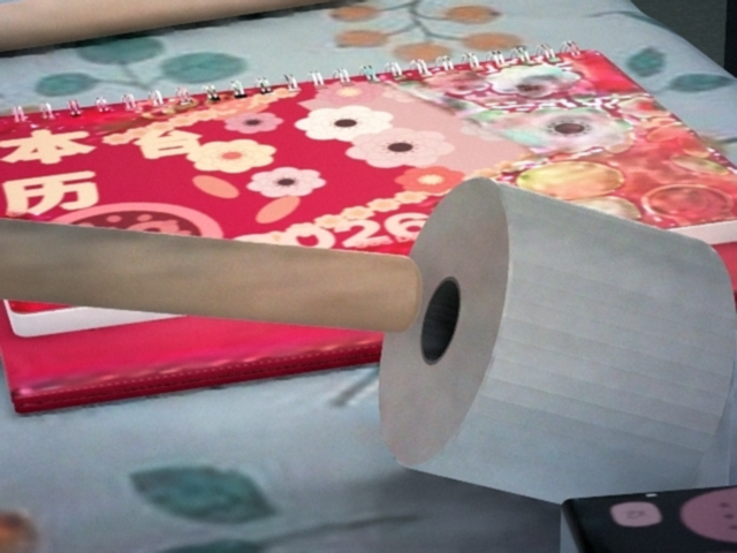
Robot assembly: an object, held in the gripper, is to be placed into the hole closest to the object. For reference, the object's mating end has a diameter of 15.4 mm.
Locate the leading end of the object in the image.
[420, 296]

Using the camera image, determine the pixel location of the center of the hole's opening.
[440, 320]

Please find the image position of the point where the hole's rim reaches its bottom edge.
[429, 361]

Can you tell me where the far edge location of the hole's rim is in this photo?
[425, 316]

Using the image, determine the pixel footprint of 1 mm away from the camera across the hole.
1.9

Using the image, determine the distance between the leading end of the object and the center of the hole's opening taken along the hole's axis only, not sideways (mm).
7.9 mm

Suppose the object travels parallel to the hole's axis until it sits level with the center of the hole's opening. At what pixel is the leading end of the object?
[456, 305]

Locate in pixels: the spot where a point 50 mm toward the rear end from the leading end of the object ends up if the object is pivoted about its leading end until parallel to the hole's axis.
[182, 232]

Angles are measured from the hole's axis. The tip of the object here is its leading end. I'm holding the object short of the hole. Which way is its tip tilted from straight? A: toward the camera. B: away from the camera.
A

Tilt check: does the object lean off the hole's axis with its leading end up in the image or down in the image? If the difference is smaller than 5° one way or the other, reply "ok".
up

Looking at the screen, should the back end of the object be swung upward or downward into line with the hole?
upward

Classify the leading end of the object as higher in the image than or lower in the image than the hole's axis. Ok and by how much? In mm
higher, 3.7 mm

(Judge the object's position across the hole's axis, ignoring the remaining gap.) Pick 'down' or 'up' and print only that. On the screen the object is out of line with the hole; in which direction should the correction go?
down

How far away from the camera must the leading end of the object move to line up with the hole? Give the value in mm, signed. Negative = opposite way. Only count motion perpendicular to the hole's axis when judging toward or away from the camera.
+6.1

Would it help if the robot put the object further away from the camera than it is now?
Yes
